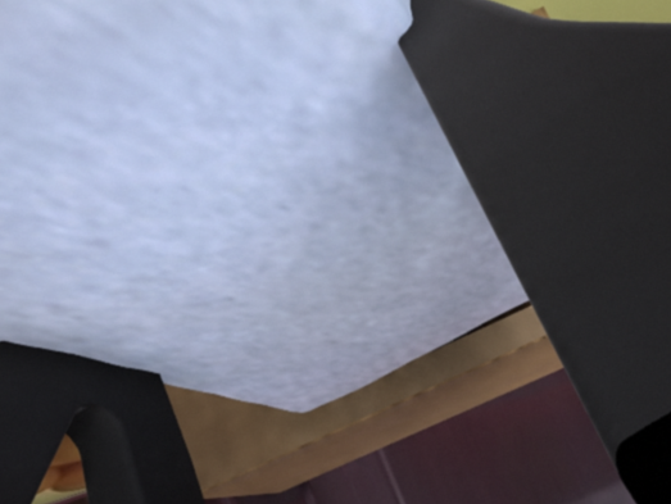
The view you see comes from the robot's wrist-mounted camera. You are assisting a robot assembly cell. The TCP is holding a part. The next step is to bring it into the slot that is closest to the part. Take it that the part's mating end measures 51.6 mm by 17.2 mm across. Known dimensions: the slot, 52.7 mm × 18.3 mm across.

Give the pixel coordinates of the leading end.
(424, 302)

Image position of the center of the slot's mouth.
(446, 289)

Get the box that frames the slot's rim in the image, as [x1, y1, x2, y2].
[300, 175, 611, 397]

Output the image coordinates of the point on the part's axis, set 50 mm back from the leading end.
(228, 185)

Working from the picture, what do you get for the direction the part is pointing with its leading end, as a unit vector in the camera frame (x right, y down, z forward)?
[0.43, 0.24, 0.87]

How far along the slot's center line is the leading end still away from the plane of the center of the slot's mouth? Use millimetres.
16.0 mm

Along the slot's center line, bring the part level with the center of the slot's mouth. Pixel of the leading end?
(450, 320)

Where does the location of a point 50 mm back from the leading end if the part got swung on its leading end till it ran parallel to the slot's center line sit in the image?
(275, 204)

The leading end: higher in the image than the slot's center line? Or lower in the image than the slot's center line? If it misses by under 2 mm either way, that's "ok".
Lower

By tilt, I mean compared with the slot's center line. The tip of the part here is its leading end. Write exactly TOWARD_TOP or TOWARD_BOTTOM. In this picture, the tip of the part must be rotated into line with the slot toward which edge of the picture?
TOWARD_TOP

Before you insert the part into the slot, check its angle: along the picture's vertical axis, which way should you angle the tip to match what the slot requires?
Up

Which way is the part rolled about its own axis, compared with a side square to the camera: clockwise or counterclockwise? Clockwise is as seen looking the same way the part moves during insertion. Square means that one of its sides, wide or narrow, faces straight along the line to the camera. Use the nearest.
Clockwise

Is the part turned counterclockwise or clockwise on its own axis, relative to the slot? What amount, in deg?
Counterclockwise, 0.2°

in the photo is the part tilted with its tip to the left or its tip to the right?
right

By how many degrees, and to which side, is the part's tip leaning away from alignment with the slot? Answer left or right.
6.2 degrees, right
